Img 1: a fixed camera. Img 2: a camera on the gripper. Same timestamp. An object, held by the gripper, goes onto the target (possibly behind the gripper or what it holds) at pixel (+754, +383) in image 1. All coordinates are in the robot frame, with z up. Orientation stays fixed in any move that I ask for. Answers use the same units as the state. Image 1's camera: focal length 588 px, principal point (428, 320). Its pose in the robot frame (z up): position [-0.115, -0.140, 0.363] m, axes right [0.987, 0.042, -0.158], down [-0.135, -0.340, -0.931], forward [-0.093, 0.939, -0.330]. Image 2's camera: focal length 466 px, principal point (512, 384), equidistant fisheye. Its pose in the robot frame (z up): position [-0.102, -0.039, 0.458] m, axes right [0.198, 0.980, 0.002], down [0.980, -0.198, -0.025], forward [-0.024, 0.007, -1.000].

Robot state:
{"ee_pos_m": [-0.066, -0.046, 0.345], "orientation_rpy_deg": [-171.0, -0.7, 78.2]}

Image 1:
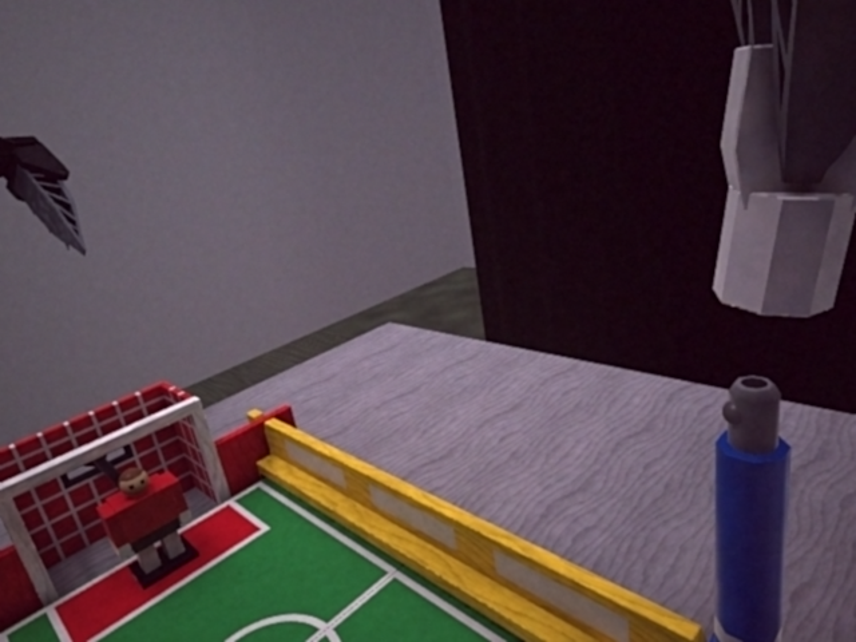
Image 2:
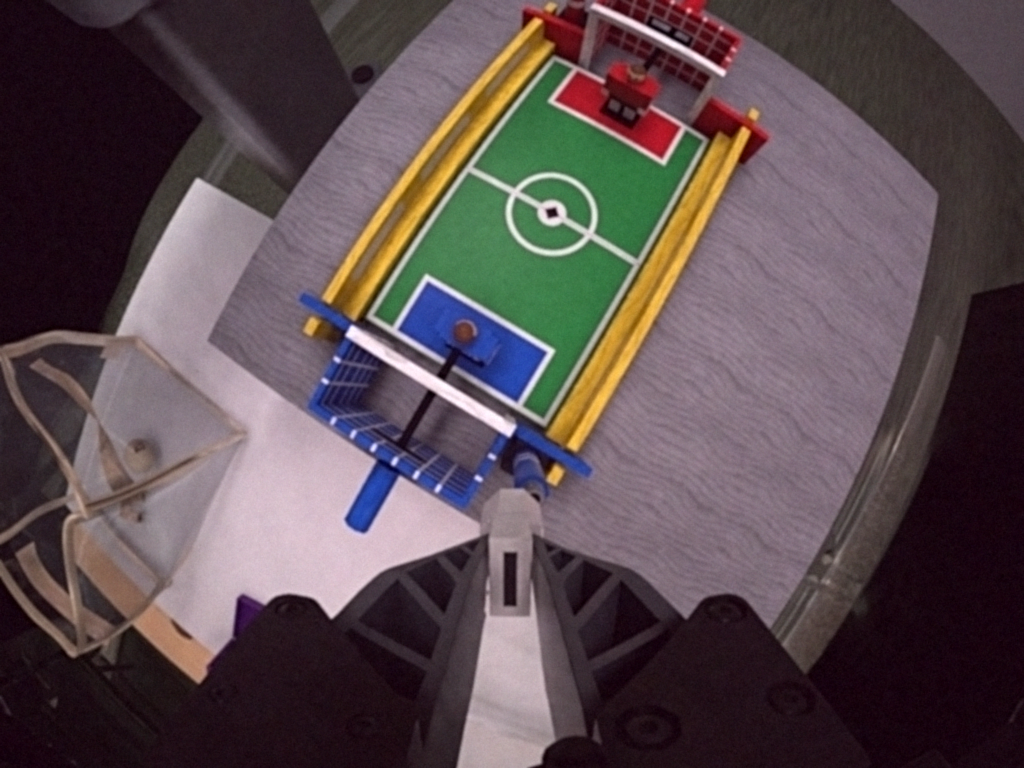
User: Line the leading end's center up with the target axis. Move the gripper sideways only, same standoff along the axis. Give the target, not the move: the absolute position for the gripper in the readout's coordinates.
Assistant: [-0.065, -0.039, 0.345]
